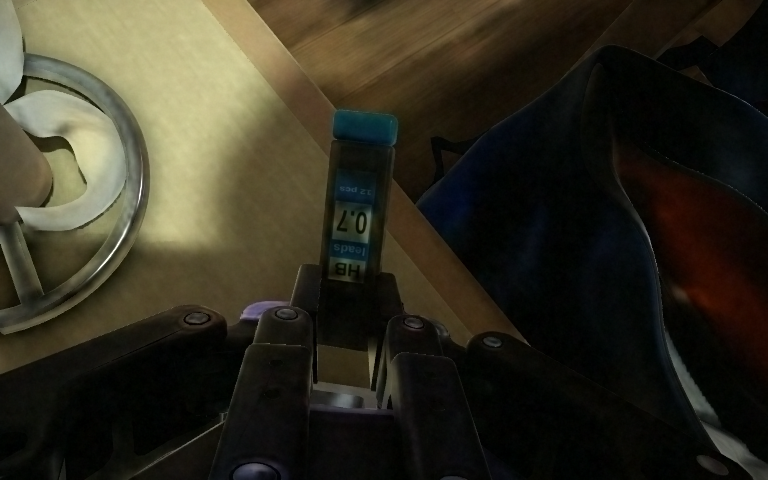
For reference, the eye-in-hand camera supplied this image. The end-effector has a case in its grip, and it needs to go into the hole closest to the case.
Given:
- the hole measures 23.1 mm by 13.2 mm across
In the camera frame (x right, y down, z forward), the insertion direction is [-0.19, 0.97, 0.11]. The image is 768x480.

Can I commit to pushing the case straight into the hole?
Not yet. Tilt the case's tail end 4.8° to the right, pivoting on its leading end. Roll it 13.0° anticlockwise, as seen from its tail end. Then push it straight in.

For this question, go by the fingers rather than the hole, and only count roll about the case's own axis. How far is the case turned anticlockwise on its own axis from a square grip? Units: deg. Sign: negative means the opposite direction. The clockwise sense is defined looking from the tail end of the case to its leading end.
-12.3

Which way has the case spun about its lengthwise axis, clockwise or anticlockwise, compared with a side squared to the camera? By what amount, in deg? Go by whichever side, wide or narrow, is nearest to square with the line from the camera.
Clockwise, 9.9°
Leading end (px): (342, 344)
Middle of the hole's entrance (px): (330, 400)
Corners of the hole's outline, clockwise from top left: (297, 387), (363, 396), (365, 414), (294, 404)
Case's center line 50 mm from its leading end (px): (358, 192)
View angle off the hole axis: 65.2°
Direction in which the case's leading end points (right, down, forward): [-0.11, 0.98, 0.15]
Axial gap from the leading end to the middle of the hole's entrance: 1.96 cm
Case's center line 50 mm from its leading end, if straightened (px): (372, 194)
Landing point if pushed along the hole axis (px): (331, 400)
